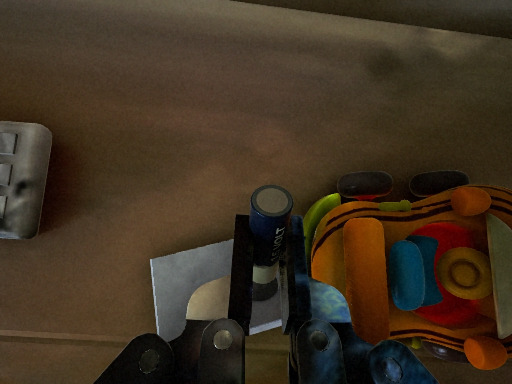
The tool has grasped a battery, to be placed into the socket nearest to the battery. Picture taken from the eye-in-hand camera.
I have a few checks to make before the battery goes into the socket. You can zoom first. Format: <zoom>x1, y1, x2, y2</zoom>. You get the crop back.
<zoom>190, 210, 330, 350</zoom>
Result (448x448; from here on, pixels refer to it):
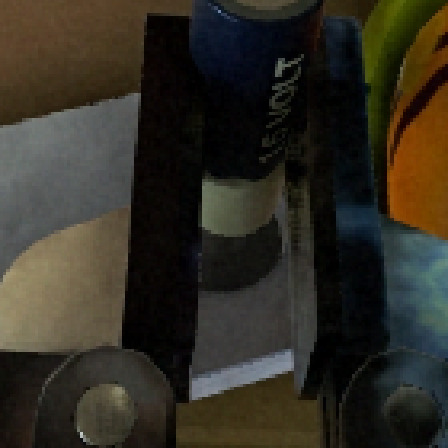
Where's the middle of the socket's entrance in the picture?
(220, 220)
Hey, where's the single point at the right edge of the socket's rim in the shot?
(288, 232)
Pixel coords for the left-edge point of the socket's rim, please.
(151, 209)
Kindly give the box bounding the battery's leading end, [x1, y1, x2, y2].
[180, 149, 278, 240]
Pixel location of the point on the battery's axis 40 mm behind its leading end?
(254, 27)
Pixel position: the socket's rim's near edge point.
(209, 292)
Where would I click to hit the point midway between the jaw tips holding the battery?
(244, 56)
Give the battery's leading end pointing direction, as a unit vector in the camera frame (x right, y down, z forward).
[-0.05, 0.65, 0.76]
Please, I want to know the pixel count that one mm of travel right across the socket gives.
7.1
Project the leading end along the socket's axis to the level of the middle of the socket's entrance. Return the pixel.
(229, 199)
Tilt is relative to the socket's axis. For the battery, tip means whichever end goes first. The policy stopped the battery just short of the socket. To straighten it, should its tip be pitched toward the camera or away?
Its tip should be pitched away from the camera.
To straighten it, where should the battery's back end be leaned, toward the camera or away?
It should be leaned toward the camera.
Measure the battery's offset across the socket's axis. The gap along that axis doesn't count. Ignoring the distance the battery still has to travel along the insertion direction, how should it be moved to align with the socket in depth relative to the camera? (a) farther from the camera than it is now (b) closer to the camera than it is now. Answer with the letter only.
b
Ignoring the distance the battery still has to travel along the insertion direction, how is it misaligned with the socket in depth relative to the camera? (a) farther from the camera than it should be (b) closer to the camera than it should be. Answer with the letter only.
a
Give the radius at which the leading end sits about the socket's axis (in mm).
3.4 mm
